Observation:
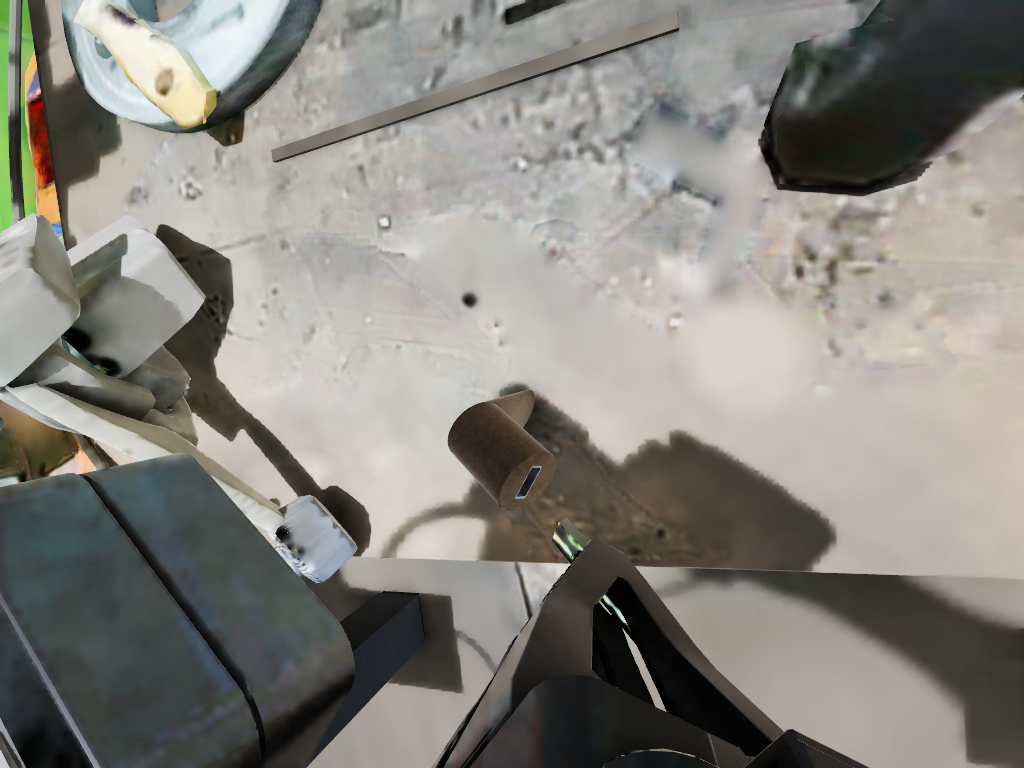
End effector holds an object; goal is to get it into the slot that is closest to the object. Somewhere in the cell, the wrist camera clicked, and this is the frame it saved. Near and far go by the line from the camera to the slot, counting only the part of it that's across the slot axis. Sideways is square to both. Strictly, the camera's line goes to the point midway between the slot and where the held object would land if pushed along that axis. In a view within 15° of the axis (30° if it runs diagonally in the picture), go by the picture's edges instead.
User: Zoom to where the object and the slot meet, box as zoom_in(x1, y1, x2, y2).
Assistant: zoom_in(480, 410, 610, 540)
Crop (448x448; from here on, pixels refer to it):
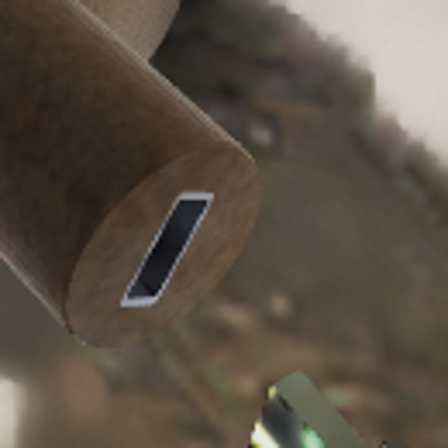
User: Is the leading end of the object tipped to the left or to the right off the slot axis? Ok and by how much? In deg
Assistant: right, 4°
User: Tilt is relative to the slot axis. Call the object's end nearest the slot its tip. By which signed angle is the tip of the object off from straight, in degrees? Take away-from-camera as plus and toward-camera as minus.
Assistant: -6°
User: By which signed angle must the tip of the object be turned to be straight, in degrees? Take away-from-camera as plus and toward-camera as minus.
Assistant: +6°
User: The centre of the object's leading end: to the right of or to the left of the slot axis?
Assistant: left
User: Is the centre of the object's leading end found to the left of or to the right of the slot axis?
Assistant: left
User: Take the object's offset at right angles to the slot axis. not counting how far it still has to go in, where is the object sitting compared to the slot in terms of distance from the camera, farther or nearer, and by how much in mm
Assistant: farther, 1.6 mm
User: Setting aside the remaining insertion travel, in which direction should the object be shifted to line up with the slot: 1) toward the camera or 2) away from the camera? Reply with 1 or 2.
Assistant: 1
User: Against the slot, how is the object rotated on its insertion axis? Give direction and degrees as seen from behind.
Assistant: Anticlockwise 26°
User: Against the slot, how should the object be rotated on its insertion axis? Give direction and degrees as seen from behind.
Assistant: Clockwise 26°
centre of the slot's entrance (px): [167, 249]
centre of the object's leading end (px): [272, 409]
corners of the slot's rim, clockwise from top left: [178, 199], [209, 200], [156, 297], [124, 299]
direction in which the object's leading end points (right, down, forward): [-0.59, -0.58, 0.56]
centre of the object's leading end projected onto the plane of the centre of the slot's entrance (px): [148, 281]
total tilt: 7°
